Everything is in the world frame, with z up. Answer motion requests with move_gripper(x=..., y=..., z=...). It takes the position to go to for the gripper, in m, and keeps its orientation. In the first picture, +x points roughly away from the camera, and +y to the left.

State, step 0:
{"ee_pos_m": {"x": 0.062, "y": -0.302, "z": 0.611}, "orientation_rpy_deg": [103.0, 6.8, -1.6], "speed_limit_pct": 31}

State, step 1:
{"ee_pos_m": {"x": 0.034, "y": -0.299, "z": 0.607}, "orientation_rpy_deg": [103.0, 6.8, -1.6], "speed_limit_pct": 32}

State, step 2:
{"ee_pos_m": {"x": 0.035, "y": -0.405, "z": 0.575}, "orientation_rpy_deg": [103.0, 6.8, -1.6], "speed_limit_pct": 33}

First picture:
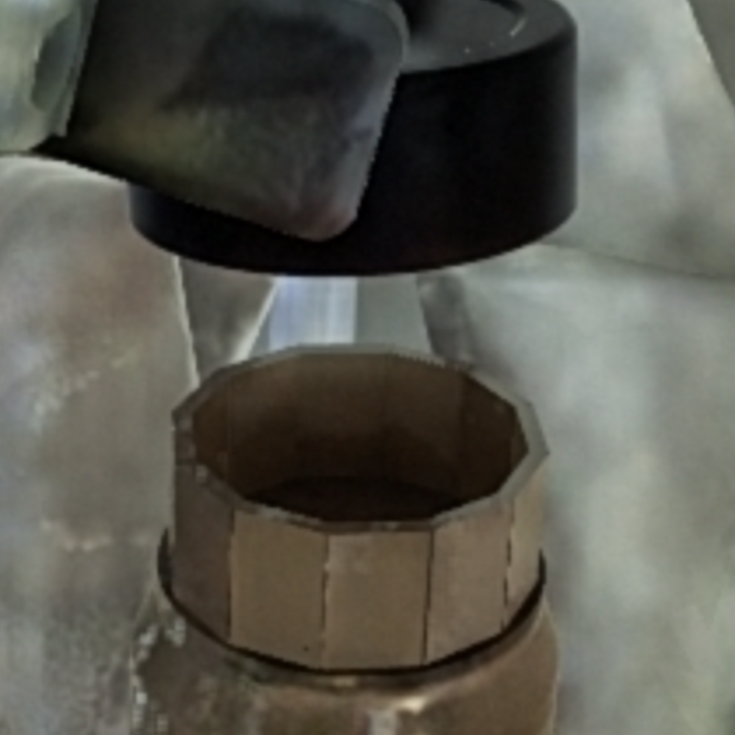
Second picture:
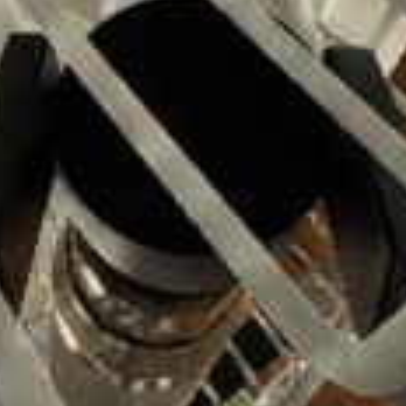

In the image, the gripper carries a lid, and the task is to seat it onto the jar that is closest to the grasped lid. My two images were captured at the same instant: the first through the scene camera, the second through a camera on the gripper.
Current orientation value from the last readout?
[103.0, 6.8, -1.6]

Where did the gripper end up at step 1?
{"x": 0.034, "y": -0.299, "z": 0.607}
